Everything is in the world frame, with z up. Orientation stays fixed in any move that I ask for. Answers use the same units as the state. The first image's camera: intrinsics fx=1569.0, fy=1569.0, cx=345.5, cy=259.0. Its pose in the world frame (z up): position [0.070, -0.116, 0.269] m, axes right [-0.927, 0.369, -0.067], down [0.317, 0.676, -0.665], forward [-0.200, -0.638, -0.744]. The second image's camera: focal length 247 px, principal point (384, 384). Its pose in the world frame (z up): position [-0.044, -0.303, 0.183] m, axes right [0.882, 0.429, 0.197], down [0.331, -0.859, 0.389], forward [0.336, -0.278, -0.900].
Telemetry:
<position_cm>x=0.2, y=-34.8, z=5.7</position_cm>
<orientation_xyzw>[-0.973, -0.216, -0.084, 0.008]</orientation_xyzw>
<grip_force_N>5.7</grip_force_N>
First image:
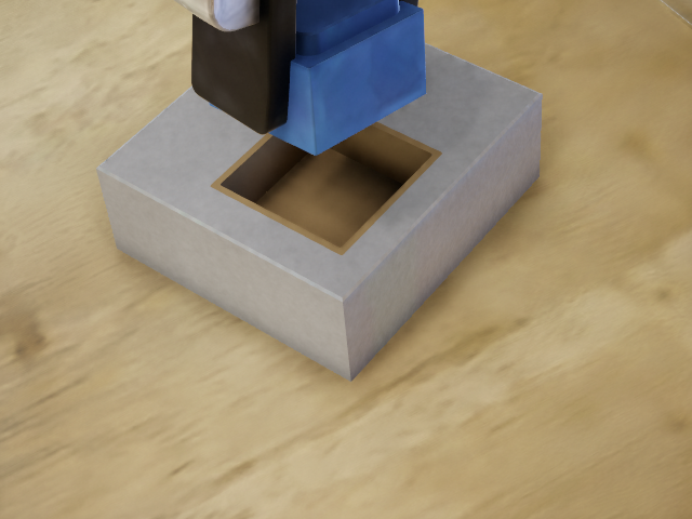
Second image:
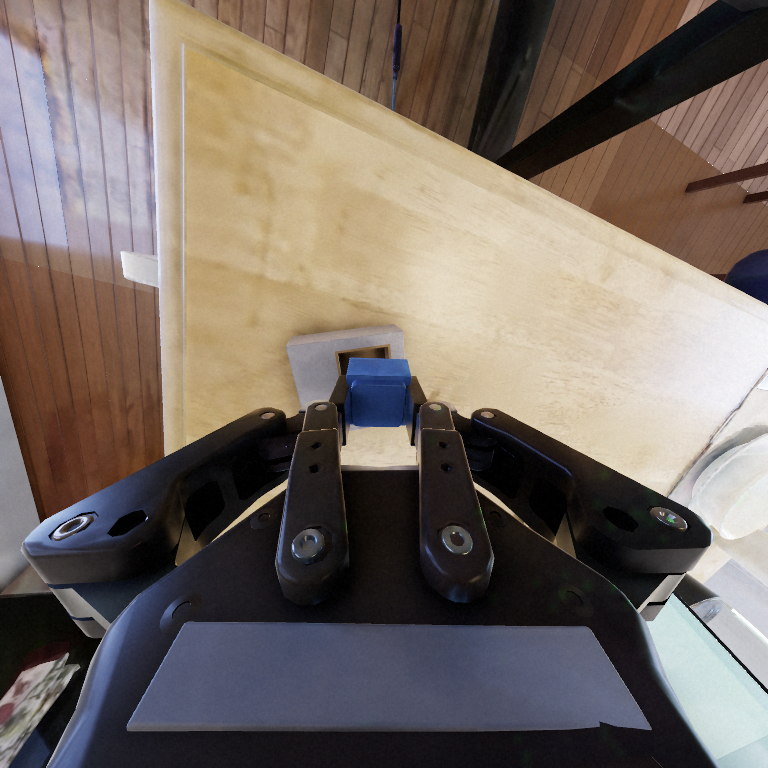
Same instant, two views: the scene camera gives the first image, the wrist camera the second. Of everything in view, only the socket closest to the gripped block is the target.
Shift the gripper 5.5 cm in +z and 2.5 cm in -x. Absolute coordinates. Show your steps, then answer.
Now at x=0.2, y=-34.8, z=5.7
Move by x=-2.5, y=0.0, z=5.5
x: 0.2 - 2.5 = -2.3
y: -34.8 + 0.0 = -34.8
z: 5.7 + 5.5 = 11.2
=> x=-2.3, y=-34.8, z=11.2
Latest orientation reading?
[-0.973, -0.216, -0.084, 0.008]
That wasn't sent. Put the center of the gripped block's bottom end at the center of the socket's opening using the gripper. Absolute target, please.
x=0.0, y=-35.3, z=3.2
